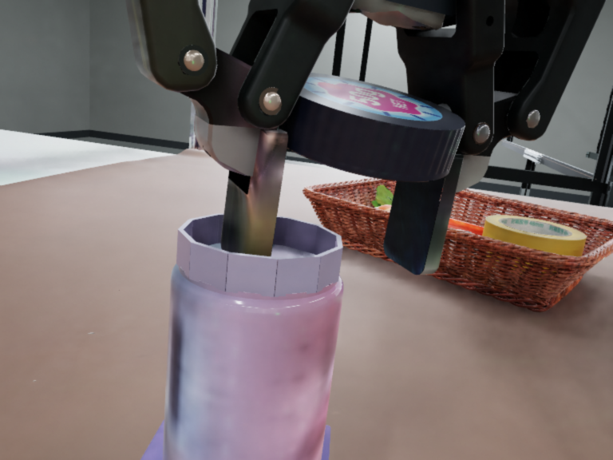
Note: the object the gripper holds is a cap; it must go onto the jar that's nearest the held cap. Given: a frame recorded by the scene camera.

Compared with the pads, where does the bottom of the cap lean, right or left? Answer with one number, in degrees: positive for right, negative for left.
1.3
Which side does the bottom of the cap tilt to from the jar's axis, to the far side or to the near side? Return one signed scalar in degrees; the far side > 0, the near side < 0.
10.9
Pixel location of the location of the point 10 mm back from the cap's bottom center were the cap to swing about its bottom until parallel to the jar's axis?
(362, 108)
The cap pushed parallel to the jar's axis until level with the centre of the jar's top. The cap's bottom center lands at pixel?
(345, 235)
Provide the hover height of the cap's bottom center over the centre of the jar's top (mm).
26.1 mm
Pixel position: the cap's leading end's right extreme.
(446, 165)
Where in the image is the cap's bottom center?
(357, 145)
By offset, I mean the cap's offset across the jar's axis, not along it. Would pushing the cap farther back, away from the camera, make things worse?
Yes
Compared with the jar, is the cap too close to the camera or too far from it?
Too far
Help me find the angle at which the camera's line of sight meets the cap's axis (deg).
75.1°
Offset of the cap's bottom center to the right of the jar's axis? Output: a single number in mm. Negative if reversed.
23.5
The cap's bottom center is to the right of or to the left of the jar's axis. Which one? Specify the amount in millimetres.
right, 23.5 mm
